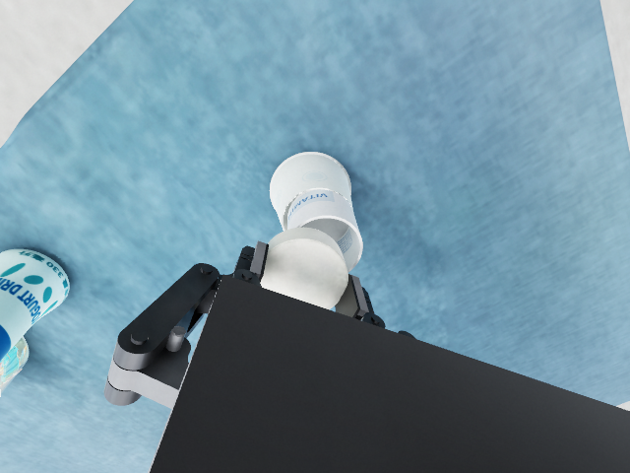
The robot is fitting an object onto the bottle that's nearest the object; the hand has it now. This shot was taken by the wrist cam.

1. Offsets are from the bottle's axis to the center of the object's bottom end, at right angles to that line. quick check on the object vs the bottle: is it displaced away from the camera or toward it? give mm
away from the camera, 8.0 mm
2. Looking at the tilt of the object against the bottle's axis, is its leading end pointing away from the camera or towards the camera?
Away
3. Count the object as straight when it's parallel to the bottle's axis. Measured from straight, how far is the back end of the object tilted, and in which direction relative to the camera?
4°, toward the camera
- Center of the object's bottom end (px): (302, 265)
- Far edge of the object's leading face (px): (305, 299)
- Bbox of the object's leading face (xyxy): [260, 226, 343, 299]
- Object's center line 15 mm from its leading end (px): (302, 277)
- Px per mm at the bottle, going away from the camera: 1.3
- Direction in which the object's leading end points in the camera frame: [-0.05, -0.42, 0.90]
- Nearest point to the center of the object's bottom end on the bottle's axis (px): (325, 252)
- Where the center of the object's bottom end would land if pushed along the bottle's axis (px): (302, 262)
